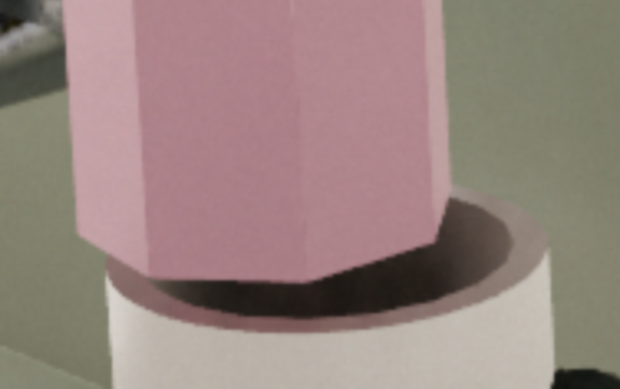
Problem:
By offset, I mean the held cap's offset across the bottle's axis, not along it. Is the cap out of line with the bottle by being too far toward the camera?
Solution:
No
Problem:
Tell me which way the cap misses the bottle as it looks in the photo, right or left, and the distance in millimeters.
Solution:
Right, 2.8 millimeters
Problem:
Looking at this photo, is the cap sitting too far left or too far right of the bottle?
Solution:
It's sitting too far right.
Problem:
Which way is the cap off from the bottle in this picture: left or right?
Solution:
right
